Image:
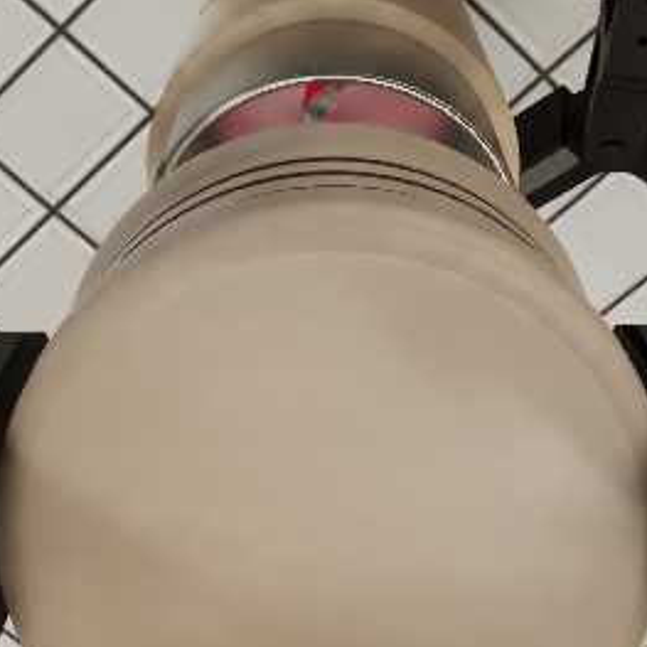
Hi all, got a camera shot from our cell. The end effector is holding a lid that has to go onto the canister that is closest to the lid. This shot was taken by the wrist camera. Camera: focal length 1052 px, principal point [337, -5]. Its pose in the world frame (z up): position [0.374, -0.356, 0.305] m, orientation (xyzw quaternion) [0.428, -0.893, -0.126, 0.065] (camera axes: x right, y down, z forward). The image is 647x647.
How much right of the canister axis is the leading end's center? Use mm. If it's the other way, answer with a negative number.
-0.5
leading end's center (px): [331, 378]
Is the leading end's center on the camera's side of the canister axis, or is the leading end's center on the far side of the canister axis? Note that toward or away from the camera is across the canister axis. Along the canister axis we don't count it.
far side
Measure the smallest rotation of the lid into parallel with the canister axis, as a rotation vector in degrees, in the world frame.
[-5, -6, 0]
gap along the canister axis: 28.9 mm
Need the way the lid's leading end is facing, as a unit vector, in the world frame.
[-0.10, 0.09, -0.99]
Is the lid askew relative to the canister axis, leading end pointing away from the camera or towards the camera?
away
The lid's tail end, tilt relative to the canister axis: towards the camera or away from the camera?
towards
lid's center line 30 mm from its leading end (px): [334, 543]
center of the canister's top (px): [333, 251]
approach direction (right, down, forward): [-0.01, -0.28, 0.96]
